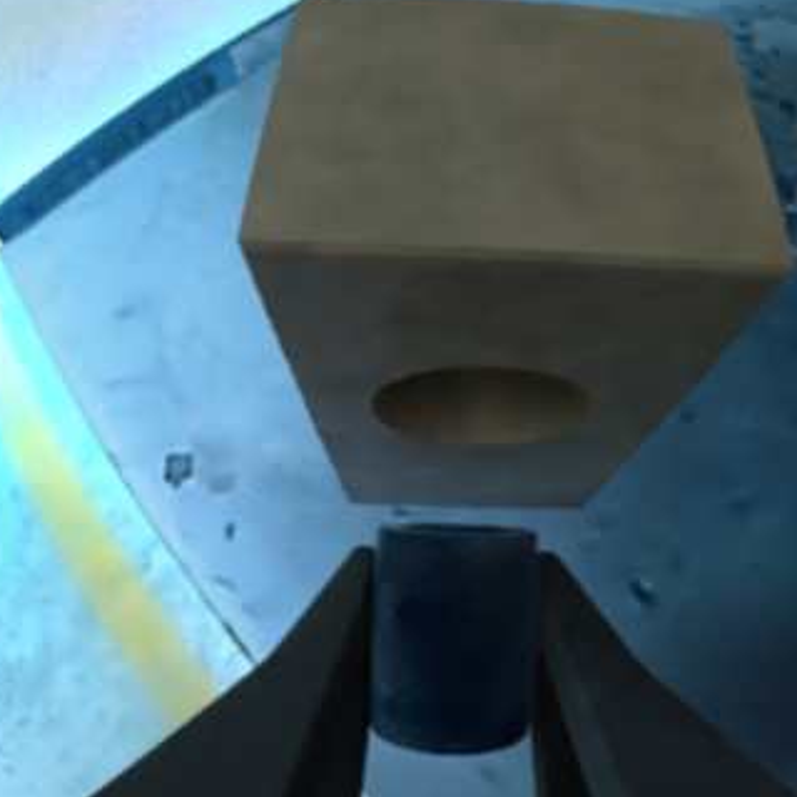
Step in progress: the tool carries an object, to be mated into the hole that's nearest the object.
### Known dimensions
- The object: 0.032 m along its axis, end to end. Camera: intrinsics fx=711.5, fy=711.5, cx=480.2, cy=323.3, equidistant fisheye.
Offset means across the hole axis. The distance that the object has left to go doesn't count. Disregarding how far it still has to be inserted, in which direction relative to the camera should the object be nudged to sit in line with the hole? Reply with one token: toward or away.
toward
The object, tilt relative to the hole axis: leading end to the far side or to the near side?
Near side
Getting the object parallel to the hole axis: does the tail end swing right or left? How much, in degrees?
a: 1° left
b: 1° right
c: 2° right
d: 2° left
c
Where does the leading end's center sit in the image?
(456,528)
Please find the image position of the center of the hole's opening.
(483,411)
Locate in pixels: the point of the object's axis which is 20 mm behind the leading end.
(452,658)
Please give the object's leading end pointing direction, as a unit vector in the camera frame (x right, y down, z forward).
[0.04, -0.98, 0.21]
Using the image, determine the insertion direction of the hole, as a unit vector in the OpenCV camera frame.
[0.00, -0.89, 0.46]
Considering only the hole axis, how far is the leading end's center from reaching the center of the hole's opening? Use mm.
12 mm
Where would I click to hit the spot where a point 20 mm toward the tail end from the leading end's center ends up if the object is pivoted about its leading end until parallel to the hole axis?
(455,662)
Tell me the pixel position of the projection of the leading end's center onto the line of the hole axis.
(482,499)
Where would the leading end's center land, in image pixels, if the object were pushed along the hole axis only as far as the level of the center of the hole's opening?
(458,455)
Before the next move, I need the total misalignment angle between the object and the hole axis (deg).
15
